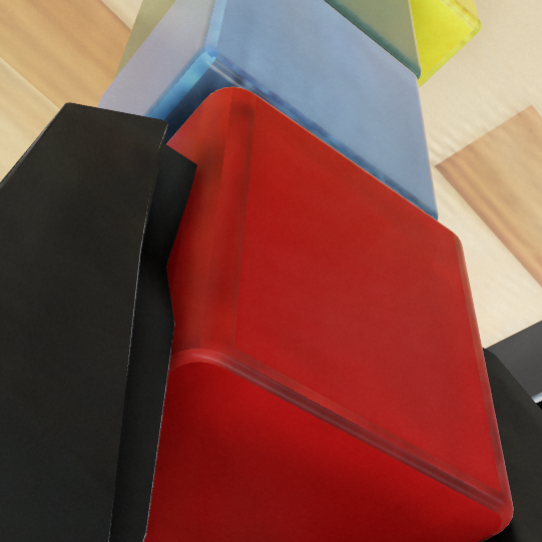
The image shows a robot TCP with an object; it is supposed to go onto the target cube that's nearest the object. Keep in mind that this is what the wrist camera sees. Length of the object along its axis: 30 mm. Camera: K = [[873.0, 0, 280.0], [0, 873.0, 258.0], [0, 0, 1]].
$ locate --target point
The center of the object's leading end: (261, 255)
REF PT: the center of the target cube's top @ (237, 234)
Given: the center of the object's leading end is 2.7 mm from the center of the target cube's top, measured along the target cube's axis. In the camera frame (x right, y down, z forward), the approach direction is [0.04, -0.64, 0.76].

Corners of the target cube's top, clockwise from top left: (204, 45), (445, 224), (262, 373), (38, 244)
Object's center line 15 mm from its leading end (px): (253, 372)
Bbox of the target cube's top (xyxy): [38, 45, 445, 373]
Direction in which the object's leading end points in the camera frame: [0.03, -0.67, 0.75]
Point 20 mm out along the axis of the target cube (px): (219, 385)
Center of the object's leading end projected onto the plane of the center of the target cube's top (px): (263, 238)
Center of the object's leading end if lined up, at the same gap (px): (235, 251)
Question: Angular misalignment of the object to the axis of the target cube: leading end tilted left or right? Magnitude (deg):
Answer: Left, 0.7 degrees
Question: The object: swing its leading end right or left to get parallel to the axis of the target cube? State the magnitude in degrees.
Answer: Right, 0.7 degrees
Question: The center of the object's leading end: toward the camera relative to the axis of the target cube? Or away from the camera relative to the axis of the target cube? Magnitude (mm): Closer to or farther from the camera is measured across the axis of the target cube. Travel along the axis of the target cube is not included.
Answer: 0 mm
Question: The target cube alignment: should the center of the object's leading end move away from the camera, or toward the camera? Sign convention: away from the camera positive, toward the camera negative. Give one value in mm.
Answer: 0
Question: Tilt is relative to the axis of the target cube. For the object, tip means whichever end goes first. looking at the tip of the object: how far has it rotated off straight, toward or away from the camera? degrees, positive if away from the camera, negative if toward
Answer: -1.6°
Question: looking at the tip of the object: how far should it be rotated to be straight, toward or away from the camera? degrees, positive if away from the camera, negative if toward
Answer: +1.6°
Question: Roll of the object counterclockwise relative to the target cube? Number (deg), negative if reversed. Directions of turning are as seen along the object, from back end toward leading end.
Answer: 0.7
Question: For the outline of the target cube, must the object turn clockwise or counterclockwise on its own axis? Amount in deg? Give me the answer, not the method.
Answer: Clockwise, 0.7 degrees
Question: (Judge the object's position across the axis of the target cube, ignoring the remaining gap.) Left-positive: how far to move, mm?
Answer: 3 mm
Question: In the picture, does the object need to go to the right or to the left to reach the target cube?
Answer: It needs to go to the left.
